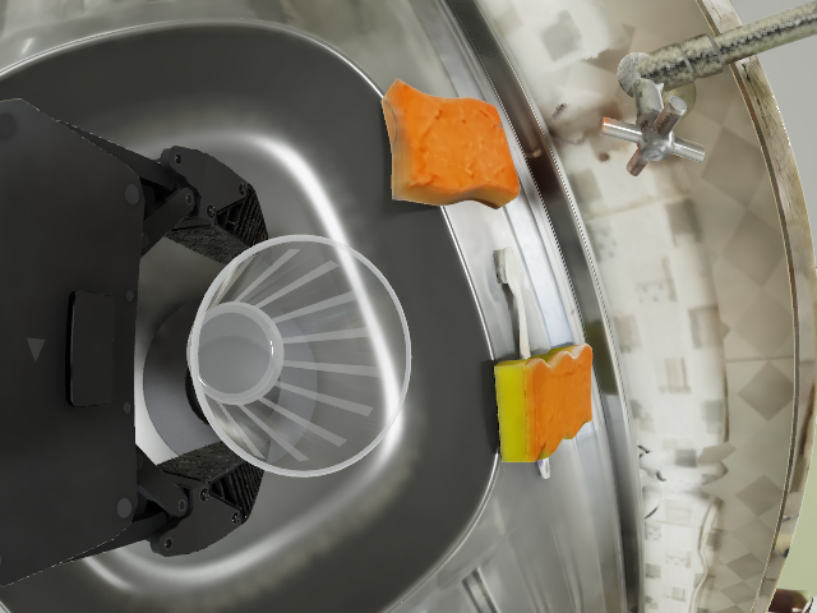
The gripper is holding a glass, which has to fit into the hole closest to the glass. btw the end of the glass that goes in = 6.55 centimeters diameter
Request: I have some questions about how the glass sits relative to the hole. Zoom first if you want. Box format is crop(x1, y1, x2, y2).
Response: crop(100, 220, 380, 500)
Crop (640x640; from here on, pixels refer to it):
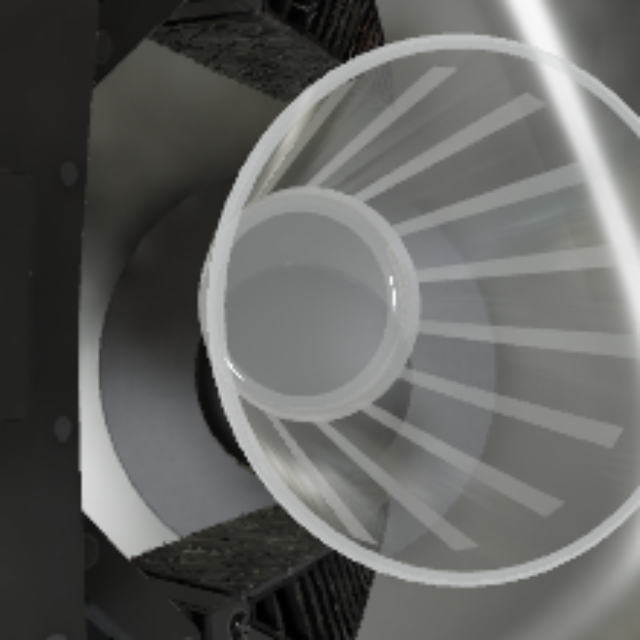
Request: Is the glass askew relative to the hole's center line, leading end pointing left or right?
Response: left
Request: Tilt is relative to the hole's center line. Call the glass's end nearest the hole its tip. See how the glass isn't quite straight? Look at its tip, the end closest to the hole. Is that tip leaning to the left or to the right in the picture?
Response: Left
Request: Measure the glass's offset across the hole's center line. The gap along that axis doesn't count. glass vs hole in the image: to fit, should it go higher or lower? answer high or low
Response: low
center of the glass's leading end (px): [303, 304]
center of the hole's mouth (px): [306, 376]
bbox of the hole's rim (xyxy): [195, 262, 412, 488]
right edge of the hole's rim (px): [412, 377]
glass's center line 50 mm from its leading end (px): [351, 306]
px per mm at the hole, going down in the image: 3.4
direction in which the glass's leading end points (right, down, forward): [-0.63, 0.10, 0.77]
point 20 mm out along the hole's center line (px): [318, 382]
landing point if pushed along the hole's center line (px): [302, 304]
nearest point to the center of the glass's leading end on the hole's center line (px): [307, 377]
